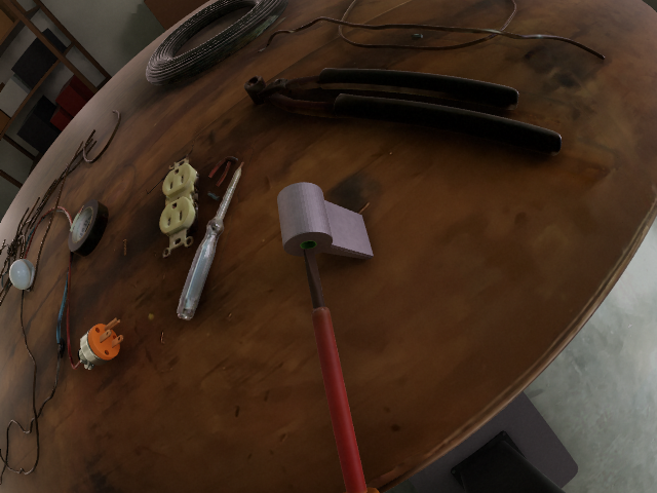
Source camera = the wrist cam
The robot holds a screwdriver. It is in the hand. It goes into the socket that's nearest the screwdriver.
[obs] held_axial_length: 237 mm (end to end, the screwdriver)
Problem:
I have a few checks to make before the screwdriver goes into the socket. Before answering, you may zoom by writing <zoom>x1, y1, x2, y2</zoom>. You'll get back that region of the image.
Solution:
<zoom>270, 220, 380, 330</zoom>
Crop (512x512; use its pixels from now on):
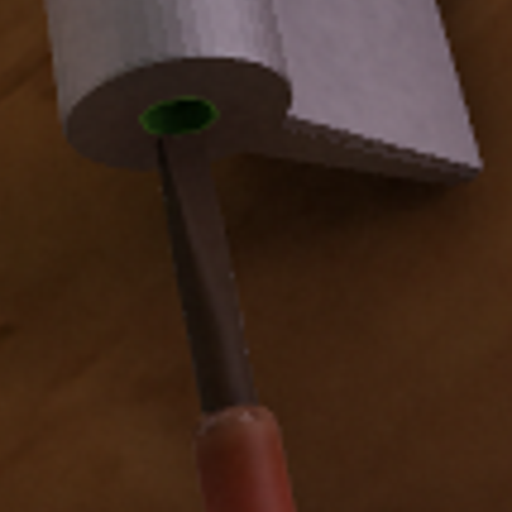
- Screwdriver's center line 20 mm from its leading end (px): (212, 314)
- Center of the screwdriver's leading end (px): (179, 139)
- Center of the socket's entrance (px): (179, 117)
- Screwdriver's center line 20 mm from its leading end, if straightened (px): (211, 314)
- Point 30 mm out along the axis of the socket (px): (228, 387)
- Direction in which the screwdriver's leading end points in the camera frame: [-0.19, -0.87, 0.45]
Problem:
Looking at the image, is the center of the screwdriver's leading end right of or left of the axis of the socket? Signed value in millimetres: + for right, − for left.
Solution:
0
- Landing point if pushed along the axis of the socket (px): (178, 130)
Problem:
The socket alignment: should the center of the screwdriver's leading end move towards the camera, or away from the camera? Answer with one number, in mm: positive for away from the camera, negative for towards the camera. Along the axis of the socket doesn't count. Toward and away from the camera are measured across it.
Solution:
-3
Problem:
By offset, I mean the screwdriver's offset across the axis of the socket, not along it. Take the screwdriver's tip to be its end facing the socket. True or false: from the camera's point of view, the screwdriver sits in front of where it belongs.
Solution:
False
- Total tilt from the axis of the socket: 0 degrees
